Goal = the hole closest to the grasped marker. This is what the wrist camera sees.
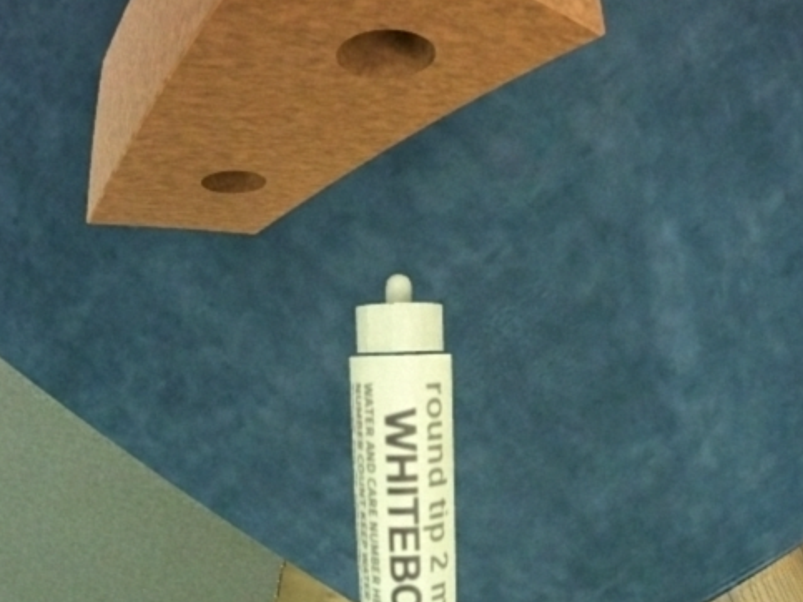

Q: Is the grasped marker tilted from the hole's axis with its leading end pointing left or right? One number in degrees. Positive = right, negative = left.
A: 0

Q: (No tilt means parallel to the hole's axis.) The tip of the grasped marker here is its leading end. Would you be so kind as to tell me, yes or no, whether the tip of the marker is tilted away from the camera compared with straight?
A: No

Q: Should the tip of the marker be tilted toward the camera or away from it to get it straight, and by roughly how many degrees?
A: Away from the camera, 6°
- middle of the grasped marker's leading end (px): (398, 274)
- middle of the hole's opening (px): (386, 55)
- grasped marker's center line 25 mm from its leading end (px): (402, 430)
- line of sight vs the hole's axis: 58 degrees
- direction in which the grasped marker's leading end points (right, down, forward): [-0.02, -0.98, -0.18]
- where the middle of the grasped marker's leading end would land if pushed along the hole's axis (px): (392, 54)
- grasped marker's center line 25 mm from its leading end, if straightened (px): (403, 431)
